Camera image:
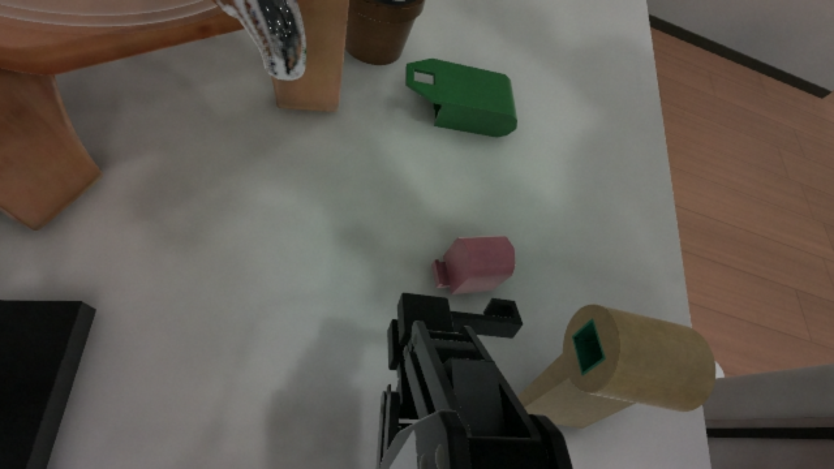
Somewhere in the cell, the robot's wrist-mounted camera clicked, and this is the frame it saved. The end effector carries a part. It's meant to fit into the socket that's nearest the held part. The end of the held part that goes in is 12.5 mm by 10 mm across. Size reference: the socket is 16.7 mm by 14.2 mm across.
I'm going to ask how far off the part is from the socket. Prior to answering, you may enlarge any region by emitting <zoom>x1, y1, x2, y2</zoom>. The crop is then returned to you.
<zoom>400, 229, 640, 469</zoom>
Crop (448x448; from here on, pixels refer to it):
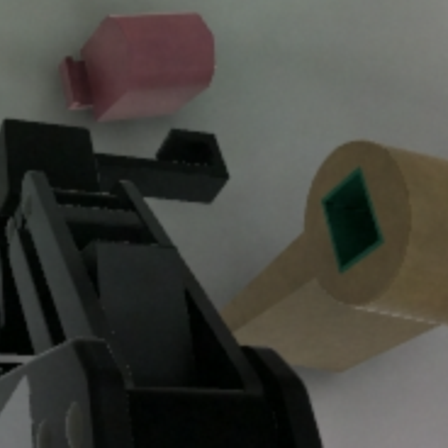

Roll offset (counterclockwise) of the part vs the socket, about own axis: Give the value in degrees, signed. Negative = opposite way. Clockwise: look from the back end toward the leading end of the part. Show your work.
Across its leading end, its midline runs from (205, 146) to (221, 191)
Matched to the socket, that would run from (207, 144) to (219, 193)
So it's rolled about 6° counterclockwise
=> +6

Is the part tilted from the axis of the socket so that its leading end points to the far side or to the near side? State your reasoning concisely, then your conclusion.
If it were straight, the part would be seen about 65° from end-on
It's seen about 61° from end-on
Its back end leans 65 - 61 = 4° to the near side, so its leading end points to the far side
=> far side

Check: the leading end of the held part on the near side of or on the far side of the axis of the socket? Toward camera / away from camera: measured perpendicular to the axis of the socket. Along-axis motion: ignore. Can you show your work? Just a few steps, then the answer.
Leading end at (213, 168), socket at (350, 219)
Gap along the axis ≈ 33.8 mm
Pushed straight in, it lands at (346, 198)
Its miss has a component of 6.5 px to the far side
Scale that way ≈ 2.76 px/mm
Offset = 6.5 / 2.76 = 2.4 mm
=> far side
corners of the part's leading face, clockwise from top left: (215, 132), (231, 178), (211, 205), (196, 159)
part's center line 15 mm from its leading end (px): (152, 161)
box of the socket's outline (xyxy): [324, 172, 379, 267]
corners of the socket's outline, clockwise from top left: (324, 202), (358, 172), (379, 239), (341, 267)
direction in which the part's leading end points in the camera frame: [0.96, 0.16, 0.24]
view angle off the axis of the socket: 55°
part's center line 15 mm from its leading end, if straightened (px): (151, 154)
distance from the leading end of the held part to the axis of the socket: 5.1 mm
